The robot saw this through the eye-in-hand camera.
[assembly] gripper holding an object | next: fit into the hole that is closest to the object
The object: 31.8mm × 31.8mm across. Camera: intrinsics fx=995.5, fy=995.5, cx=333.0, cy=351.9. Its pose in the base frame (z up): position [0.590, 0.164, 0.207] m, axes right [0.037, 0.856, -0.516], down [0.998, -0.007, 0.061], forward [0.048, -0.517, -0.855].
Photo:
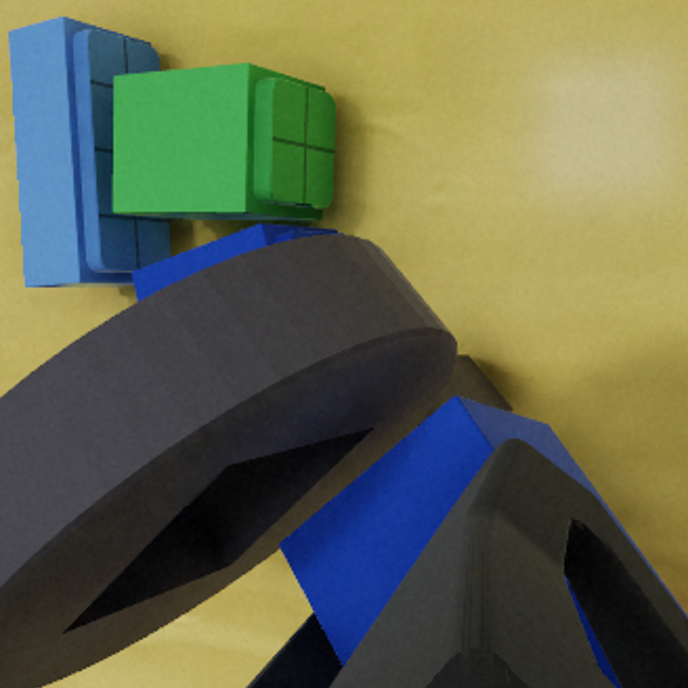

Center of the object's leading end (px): (420, 480)
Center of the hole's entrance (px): (227, 524)
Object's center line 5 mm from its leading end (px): (439, 510)
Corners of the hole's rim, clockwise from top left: (223, 466), (375, 426), (230, 565), (61, 634)
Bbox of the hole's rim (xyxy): [61, 426, 375, 634]
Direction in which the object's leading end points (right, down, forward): [-0.47, -0.75, 0.46]
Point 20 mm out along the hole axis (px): (309, 645)
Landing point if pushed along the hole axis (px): (373, 419)
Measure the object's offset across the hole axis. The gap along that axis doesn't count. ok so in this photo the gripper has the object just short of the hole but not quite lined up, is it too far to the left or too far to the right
too far to the right
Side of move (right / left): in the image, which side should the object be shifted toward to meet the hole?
Left
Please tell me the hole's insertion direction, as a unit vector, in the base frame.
[-0.76, -0.65, 0.00]
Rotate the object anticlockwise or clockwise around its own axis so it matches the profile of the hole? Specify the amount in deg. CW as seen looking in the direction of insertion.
Anticlockwise, 7°
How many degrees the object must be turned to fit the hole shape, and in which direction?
7° counterclockwise
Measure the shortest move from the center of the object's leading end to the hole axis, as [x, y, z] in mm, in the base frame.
[13.7, -16.1, 14.1]
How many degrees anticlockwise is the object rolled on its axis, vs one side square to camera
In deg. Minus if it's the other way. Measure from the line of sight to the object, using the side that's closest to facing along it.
21
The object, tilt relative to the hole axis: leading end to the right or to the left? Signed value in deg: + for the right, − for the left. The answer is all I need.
6
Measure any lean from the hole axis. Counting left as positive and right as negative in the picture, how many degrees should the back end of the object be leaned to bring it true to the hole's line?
-6°
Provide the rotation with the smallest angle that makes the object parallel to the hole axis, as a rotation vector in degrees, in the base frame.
[-7, 9, 0]
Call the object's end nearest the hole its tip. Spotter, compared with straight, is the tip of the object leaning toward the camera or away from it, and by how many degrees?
Away from the camera, 10°
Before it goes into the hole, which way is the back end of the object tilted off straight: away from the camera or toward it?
The back end is tilted 10° toward the camera.
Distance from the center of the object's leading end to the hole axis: 25.4 mm
